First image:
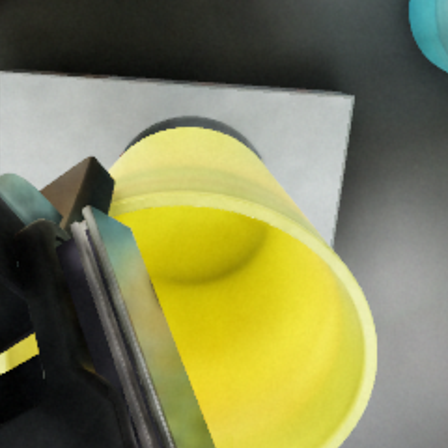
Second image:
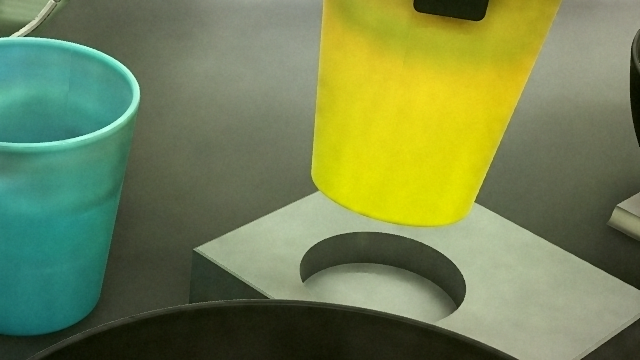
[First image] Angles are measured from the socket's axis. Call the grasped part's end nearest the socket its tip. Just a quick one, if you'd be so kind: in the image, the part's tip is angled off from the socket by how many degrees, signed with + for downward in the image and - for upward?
-10°

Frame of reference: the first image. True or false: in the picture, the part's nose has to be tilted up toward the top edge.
False

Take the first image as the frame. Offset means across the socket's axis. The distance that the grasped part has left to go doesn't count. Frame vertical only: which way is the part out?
Toward the top

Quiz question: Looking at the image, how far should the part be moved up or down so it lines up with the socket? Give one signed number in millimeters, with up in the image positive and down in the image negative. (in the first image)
-3.1 mm

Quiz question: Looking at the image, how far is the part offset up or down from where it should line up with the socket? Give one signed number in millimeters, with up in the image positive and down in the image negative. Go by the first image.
+3.1 mm
